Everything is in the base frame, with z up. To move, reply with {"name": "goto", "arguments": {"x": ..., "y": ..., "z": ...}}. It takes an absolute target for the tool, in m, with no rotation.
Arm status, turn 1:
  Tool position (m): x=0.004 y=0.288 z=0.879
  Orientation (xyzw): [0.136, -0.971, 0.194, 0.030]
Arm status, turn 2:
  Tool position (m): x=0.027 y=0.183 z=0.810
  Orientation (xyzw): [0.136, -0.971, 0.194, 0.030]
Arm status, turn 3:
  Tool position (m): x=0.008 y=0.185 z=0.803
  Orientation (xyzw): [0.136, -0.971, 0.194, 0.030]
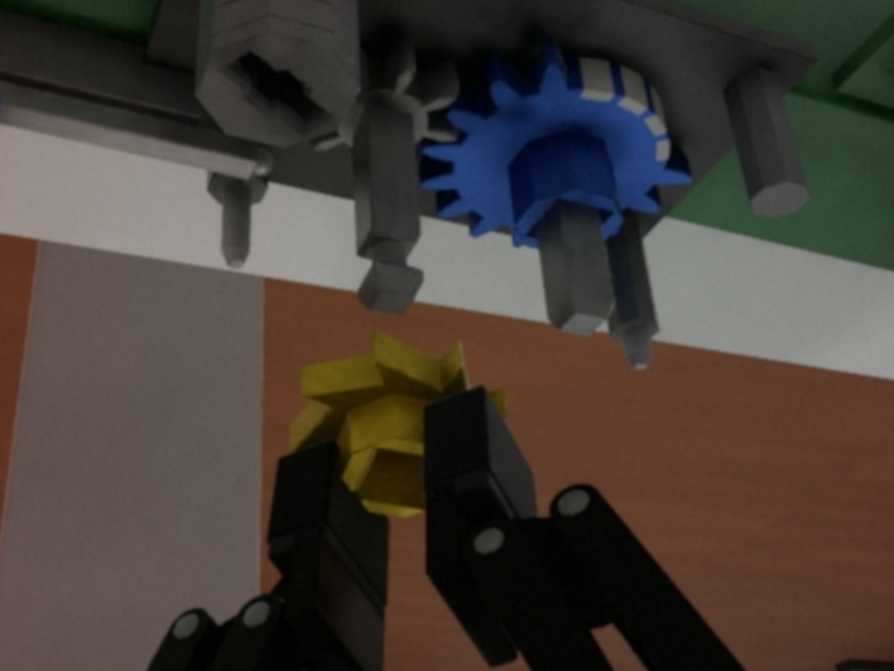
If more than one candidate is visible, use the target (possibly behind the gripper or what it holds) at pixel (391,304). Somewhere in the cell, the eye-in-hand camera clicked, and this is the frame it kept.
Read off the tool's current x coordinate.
0.008
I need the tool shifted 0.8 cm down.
{"name": "goto", "arguments": {"x": 0.008, "y": 0.185, "z": 0.795}}
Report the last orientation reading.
[0.136, -0.971, 0.194, 0.030]
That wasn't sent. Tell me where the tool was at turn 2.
x=0.027 y=0.183 z=0.810
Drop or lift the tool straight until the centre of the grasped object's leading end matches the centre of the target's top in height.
{"name": "goto", "arguments": {"x": 0.008, "y": 0.185, "z": 0.789}}
